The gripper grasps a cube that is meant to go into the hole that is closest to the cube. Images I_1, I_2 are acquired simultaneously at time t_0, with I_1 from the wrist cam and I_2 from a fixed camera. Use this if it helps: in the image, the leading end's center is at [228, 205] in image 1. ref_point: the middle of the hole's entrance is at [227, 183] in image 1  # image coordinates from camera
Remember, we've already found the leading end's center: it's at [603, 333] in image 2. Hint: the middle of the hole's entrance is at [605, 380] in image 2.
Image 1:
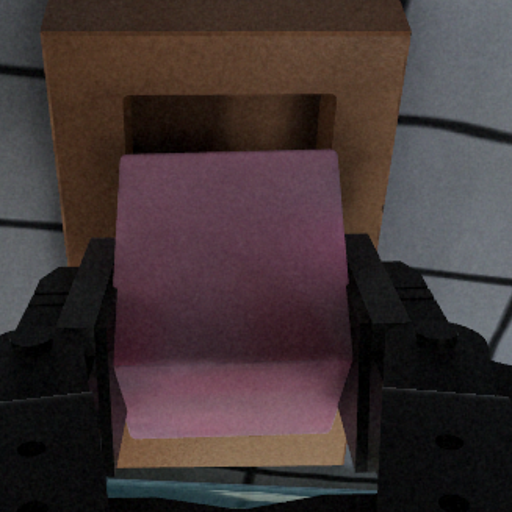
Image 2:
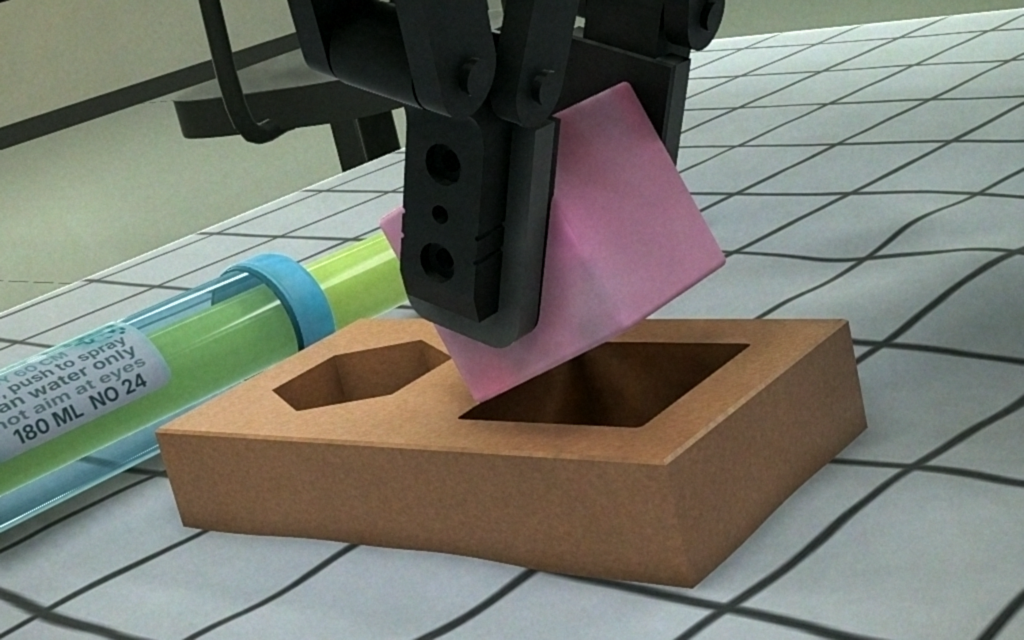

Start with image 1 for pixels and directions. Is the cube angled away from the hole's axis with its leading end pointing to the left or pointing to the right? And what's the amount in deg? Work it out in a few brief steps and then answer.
Leading end at [228, 205]
30 mm back along its center line: [233, 376]
If it were straight, that would be at [235, 337]
The difference has a component of 3.9 px to the left
At about 6.77 px/mm, that's 3.9 / 6.77 = 0.6 mm
Its rear end leans asin(0.6 / 30) = 1° that way, so its leading end points to the right
=> 1 degree right
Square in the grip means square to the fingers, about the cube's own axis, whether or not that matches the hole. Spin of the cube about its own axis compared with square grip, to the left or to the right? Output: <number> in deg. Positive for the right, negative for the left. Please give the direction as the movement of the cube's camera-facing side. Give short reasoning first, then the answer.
Across its leading end, its midline runs from [129, 208] to [327, 203]
Square in the fingers, that would run from [129, 207] to [327, 203]
So it's rolled about 0°
=> 0
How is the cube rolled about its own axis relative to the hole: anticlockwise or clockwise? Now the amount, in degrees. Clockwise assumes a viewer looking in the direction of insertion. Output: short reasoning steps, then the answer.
Across its leading end, its midline runs from [129, 208] to [327, 203]
Matched to the hole, that would run from [129, 206] to [327, 205]
So it's rolled about 2° anticlockwise
=> 2 degrees anticlockwise
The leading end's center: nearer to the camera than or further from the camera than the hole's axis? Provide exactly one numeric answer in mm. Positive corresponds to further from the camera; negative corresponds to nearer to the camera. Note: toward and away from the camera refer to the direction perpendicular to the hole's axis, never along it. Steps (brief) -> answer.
Image 1: leading end at [228, 205], hole at [227, 183]
Image 2: leading end at [603, 333], hole at [605, 380]
Let g be the gap along the axis, d the offset away from image 1's camera, and s the offset to the right in image 1
s ≈ 0.0 mm
In image 1 it looks 3.7 mm out along the axis: 0.61 g + 0.79 d = 3.7
In image 2 it looks 7.6 mm out along the axis: 0.95 g + 0.18 d - 0.26 s = 7.6
Solving: g = 8.3 mm, d = -1.7 mm
=> -1.7
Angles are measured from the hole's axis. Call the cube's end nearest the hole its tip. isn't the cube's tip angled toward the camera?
yes
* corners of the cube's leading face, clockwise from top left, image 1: [118, 151], [337, 146], [319, 251], [138, 255]
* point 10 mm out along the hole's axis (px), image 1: [229, 220]
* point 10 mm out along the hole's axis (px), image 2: [592, 324]
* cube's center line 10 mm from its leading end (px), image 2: [573, 280]
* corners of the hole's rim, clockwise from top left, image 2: [454, 419], [575, 341], [754, 343], [640, 428]
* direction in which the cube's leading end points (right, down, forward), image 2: [0.49, 0.87, 0.03]
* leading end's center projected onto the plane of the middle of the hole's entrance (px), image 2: [614, 380]
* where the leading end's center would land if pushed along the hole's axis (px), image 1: [227, 175]
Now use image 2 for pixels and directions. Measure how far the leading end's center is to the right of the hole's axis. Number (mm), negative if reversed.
+1.4
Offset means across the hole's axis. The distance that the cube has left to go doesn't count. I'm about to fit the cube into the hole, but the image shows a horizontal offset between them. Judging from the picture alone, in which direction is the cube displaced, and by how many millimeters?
Right, 1.4 mm.
